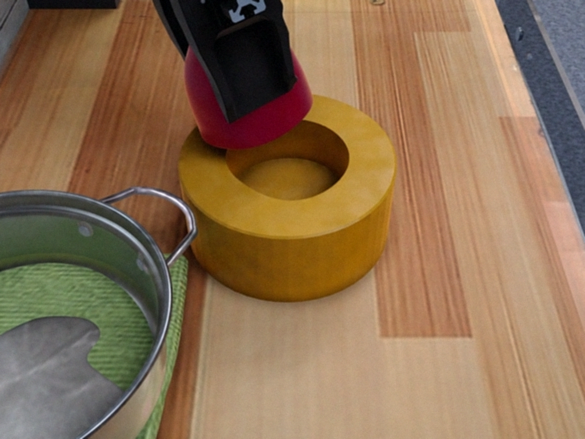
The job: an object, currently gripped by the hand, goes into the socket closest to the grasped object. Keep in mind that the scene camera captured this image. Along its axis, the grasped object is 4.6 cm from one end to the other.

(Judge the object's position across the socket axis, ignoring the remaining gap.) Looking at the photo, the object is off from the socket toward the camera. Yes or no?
No

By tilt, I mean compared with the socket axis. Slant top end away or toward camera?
toward

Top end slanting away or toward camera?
away

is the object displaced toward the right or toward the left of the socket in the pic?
toward the left

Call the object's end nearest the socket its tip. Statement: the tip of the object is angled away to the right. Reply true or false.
true
